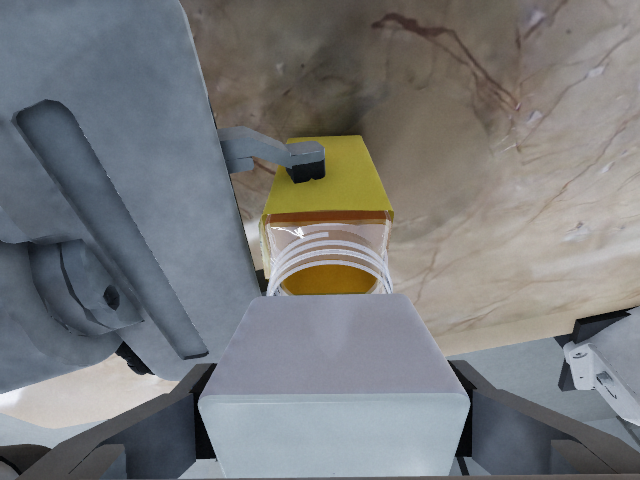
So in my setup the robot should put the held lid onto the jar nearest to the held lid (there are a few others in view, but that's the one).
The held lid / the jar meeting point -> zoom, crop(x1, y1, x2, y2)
crop(130, 120, 490, 480)
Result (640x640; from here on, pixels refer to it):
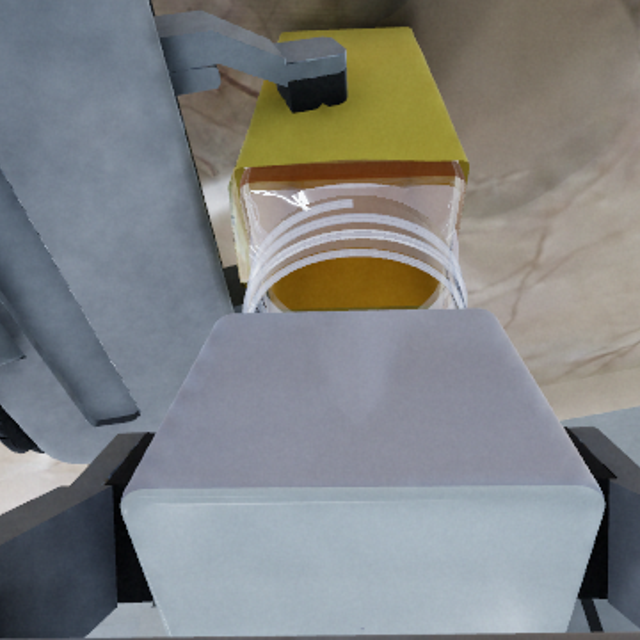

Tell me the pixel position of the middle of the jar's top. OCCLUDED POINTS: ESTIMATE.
(356, 333)

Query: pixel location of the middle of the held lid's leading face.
(357, 414)

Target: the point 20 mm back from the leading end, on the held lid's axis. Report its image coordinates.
(359, 515)

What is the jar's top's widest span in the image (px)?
223

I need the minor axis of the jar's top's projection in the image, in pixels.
142

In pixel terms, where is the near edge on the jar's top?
(353, 251)

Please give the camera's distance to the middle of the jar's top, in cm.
10.4 cm

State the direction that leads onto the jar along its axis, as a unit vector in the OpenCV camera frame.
[0.00, -0.61, 0.79]

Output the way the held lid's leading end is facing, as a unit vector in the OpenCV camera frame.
[0.02, -0.42, 0.91]

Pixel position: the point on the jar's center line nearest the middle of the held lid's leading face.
(358, 397)

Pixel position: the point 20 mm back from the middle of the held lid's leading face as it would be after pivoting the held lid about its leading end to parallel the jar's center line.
(361, 529)

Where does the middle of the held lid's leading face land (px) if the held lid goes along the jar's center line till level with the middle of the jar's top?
(355, 350)

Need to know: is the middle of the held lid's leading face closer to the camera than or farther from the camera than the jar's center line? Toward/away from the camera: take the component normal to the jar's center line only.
farther

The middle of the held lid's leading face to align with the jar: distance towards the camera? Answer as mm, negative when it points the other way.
6.3

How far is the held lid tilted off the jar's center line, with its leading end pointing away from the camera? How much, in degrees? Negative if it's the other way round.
13

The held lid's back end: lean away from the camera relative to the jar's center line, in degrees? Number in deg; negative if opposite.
-13

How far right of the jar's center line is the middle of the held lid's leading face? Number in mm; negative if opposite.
-0.4
